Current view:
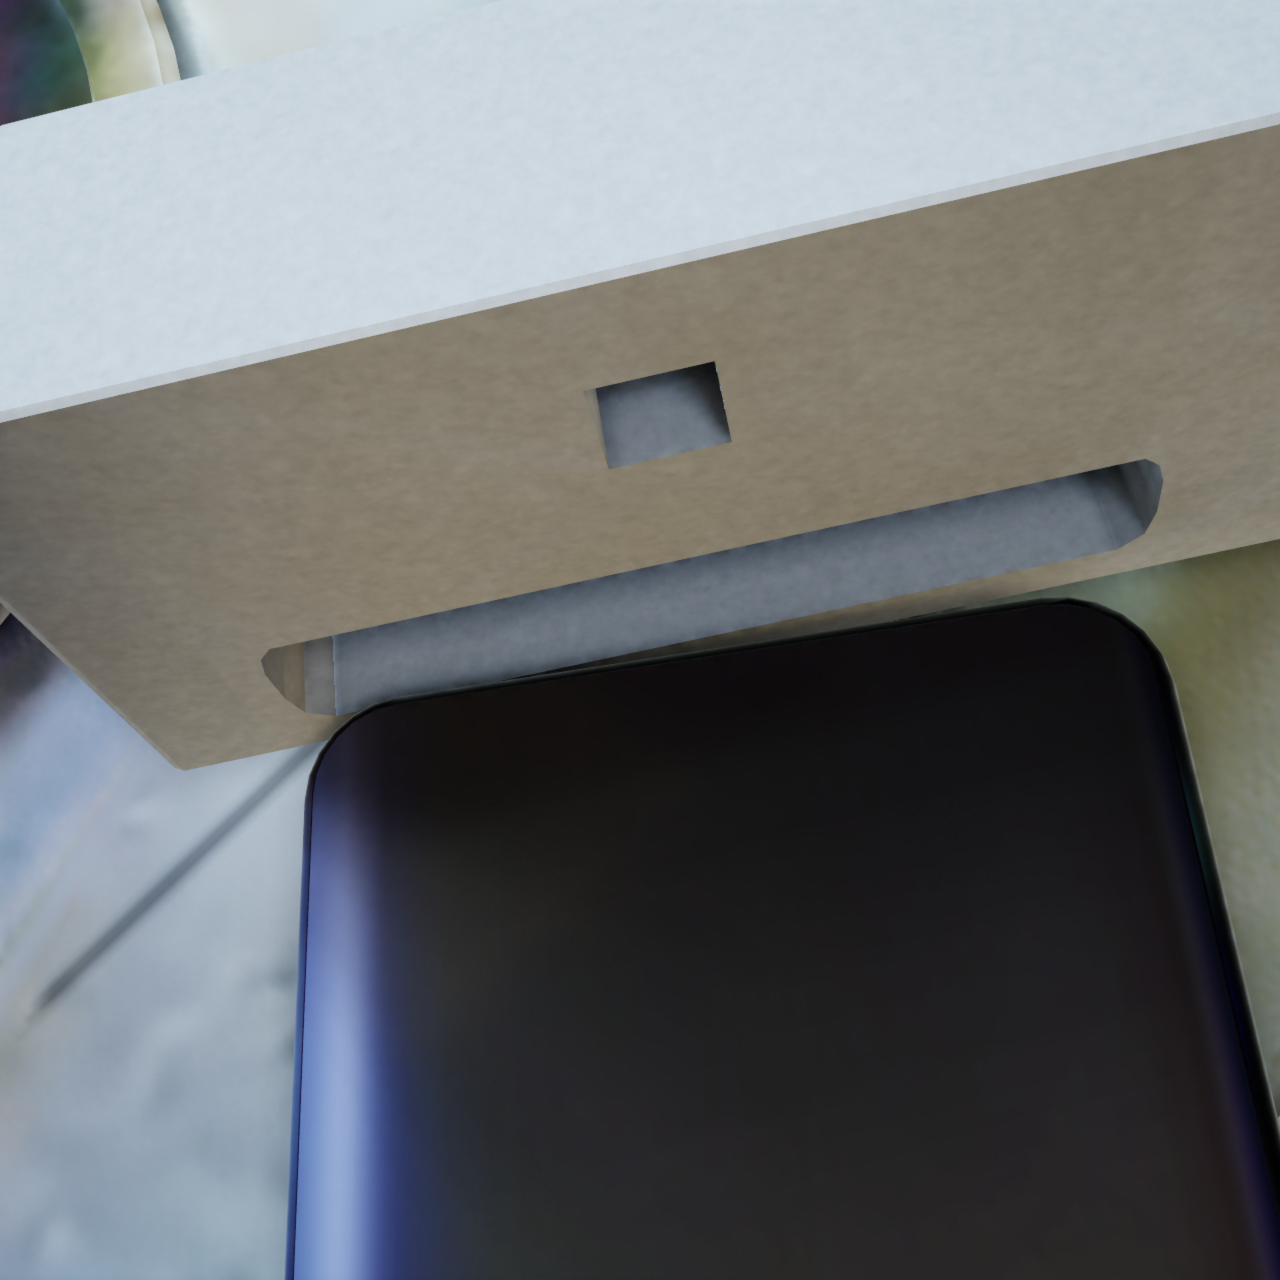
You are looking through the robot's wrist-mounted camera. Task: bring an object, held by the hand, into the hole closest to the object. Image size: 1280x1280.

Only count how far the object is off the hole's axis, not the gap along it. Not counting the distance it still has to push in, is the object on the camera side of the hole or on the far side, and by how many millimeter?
On the far side, 4 mm.
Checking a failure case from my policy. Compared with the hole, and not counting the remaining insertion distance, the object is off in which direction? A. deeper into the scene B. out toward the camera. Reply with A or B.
A
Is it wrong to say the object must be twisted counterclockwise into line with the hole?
Yes
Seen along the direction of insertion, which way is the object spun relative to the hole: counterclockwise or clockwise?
It's spun counterclockwise.
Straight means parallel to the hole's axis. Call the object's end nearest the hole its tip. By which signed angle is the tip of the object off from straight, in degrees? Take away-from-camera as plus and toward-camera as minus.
-4°
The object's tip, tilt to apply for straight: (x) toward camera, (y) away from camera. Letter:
y
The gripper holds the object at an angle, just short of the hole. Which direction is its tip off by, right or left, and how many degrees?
Right, 5 degrees
